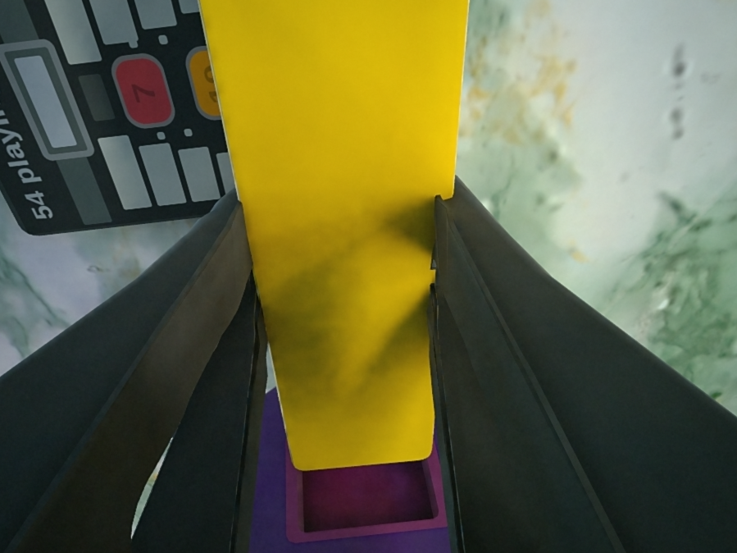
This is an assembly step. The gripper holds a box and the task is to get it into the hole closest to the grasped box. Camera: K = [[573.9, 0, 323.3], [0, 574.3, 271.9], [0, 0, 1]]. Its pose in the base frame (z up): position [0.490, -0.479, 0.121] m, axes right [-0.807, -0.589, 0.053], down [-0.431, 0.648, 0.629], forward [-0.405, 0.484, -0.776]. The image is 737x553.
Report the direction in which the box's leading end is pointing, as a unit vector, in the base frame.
[-0.65, 0.76, -0.02]
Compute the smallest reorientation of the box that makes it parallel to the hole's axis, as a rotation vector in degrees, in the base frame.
[1, 1, 2]
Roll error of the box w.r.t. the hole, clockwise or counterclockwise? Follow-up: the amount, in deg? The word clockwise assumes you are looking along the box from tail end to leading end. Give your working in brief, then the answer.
Across its leading end, its midline runs from [293, 429] to [421, 417]
Matched to the hole, that would run from [293, 429] to [421, 417]
So it's rolled about 0°
=> 0 degrees
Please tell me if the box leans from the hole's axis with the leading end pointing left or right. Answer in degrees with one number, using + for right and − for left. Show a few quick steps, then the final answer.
Leading end at [357, 423]
50 mm back along its center line: [346, 246]
If it were straight, that would be at [338, 243]
The difference has a component of 8.0 px right
At about 6.0 px/mm, that's 8.0 / 6.0 = 1.3 mm
Its tail end leans asin(1.3 / 50) = 1° that way, so its leading end points left
=> -1
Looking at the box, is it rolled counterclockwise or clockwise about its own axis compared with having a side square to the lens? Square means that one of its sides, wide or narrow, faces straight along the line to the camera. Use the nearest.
Counterclockwise
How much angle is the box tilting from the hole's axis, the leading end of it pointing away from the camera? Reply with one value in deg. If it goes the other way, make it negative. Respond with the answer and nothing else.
1
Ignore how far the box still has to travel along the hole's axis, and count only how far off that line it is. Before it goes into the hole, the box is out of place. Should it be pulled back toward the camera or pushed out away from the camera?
Pulled back
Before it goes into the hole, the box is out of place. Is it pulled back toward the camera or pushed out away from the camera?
Pushed out
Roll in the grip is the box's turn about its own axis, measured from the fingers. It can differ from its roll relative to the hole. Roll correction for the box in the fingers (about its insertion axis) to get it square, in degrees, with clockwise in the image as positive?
6°
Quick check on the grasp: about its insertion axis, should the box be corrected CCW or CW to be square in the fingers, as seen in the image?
CW
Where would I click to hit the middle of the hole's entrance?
[363, 475]
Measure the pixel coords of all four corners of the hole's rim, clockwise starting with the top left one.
[295, 438], [419, 425], [440, 518], [298, 533]
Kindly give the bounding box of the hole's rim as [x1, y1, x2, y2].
[295, 425, 440, 533]
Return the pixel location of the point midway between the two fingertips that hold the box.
[349, 214]
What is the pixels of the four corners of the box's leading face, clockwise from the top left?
[292, 390], [413, 378], [431, 462], [294, 474]
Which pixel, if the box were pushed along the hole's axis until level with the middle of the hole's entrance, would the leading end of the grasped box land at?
[362, 469]
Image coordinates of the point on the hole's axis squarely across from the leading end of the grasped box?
[358, 429]
